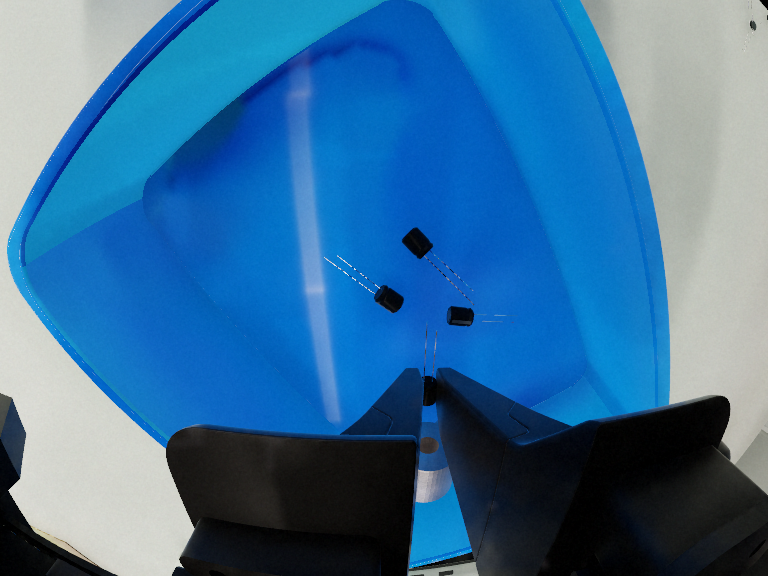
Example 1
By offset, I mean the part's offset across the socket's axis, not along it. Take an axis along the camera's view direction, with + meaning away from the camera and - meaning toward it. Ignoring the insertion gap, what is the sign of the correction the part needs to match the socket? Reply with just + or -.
-

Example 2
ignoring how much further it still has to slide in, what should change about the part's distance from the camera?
make it closer

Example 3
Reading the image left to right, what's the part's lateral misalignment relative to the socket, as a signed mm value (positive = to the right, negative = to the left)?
-2.4 mm
